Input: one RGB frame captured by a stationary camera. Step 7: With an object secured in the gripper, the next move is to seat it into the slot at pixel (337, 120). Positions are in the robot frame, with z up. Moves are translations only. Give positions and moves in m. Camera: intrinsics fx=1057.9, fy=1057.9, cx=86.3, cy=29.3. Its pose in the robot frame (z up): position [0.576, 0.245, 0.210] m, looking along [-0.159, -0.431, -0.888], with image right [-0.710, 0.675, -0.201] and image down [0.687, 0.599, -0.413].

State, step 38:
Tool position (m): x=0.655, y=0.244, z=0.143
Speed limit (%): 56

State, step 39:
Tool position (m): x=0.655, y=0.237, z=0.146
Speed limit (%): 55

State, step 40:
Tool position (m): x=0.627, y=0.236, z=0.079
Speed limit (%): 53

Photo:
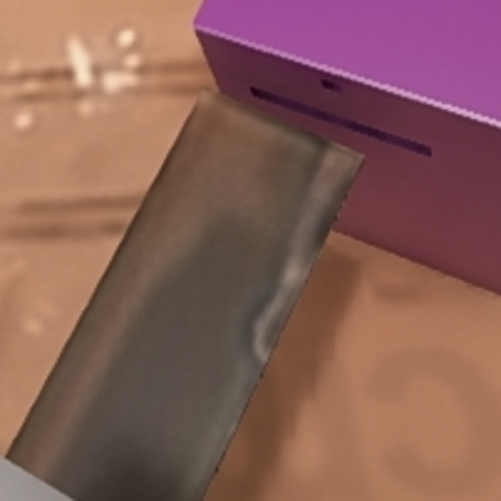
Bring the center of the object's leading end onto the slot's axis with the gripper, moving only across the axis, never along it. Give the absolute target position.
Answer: x=0.625, y=0.242, z=0.076
